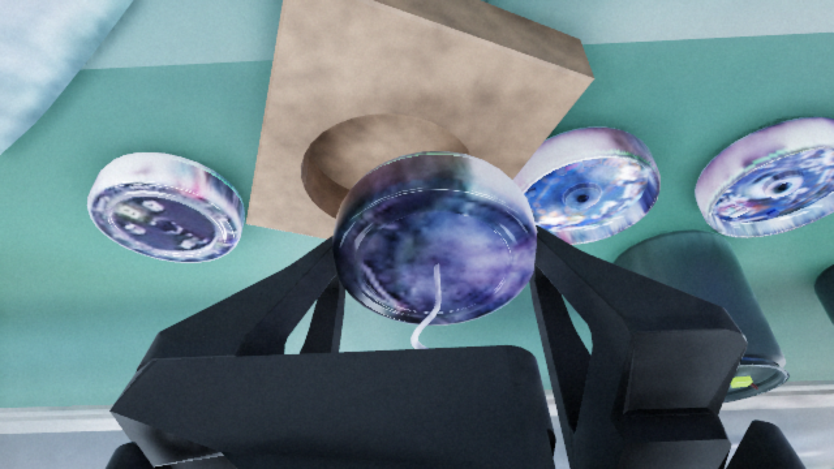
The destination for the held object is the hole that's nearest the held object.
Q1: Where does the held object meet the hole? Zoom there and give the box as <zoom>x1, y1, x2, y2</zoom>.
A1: <zoom>210, 0, 650, 440</zoom>
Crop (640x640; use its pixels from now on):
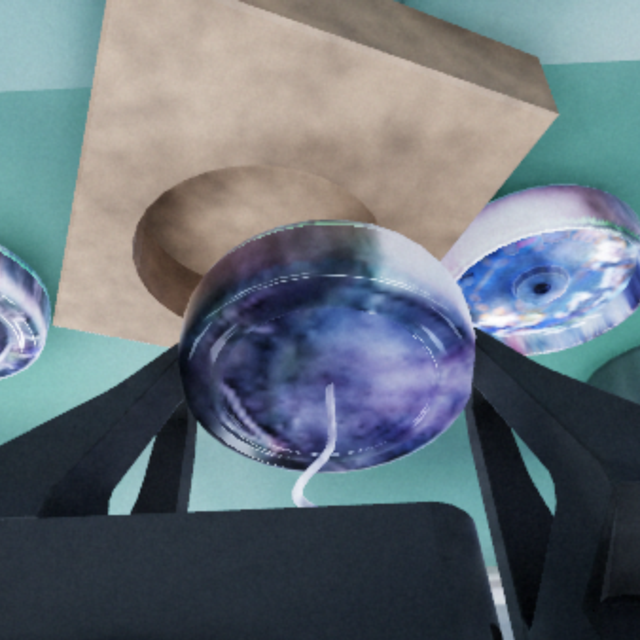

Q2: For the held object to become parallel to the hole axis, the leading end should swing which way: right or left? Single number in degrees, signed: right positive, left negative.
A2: -1

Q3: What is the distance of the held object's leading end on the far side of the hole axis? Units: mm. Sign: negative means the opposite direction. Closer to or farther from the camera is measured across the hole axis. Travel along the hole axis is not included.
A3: -11.7

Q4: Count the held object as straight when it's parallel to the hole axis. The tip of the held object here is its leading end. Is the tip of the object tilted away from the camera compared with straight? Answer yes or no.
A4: yes

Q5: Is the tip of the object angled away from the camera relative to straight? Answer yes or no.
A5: yes

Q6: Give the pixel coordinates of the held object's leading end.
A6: [325, 332]

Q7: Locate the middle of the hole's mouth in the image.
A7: [260, 263]

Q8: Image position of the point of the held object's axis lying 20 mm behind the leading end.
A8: [327, 397]

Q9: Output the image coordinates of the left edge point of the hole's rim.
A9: [134, 265]

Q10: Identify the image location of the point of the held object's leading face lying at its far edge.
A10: [322, 420]

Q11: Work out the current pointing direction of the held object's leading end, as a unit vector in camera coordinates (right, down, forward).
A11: [0.00, -0.69, 0.73]

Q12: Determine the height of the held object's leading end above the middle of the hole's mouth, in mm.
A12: 31.7

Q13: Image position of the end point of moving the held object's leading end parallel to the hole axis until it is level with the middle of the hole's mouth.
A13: [320, 231]
